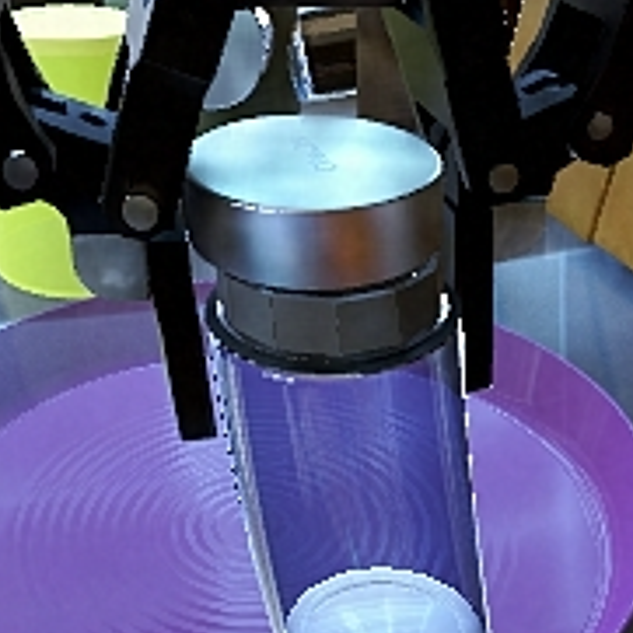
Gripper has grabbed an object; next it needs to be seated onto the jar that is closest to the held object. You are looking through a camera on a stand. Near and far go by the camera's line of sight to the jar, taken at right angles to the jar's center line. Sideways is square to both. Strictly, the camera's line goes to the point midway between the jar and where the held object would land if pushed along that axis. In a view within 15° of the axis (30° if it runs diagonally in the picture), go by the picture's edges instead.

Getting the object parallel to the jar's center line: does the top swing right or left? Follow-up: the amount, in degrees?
0°
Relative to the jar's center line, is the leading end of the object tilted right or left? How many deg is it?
0°
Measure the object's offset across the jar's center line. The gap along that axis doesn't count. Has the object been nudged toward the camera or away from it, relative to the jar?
Away from it
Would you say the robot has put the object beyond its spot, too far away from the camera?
Yes
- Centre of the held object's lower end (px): [314, 228]
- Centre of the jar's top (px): [327, 248]
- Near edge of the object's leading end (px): [318, 290]
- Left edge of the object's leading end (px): [187, 227]
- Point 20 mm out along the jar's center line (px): [322, 127]
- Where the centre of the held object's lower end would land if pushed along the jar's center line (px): [315, 234]
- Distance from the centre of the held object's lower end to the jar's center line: 6.2 mm
